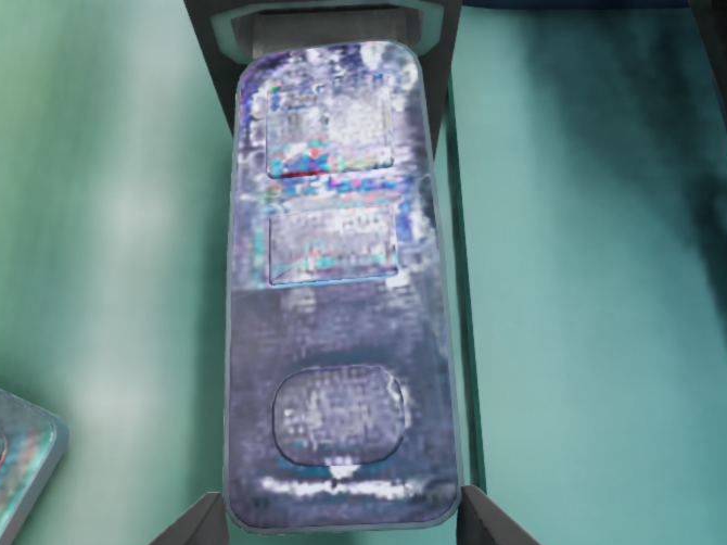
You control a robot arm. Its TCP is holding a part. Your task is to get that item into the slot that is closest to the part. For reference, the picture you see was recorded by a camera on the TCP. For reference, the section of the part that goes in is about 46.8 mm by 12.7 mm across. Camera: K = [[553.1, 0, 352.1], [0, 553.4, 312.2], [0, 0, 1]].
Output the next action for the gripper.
Twist the part 5 degrees clockwise, as seen from its rear end. Then slide it straight in.
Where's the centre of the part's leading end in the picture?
(328, 56)
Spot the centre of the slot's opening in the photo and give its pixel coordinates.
(328, 32)
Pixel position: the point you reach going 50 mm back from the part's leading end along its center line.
(334, 226)
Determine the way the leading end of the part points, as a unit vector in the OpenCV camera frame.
[-0.04, -0.94, 0.33]
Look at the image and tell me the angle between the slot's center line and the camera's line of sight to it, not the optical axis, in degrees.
42 degrees
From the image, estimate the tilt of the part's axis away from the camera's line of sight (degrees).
46 degrees
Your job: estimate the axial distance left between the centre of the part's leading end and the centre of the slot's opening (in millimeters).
9 mm
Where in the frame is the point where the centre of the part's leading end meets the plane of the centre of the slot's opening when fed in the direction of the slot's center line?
(328, 31)
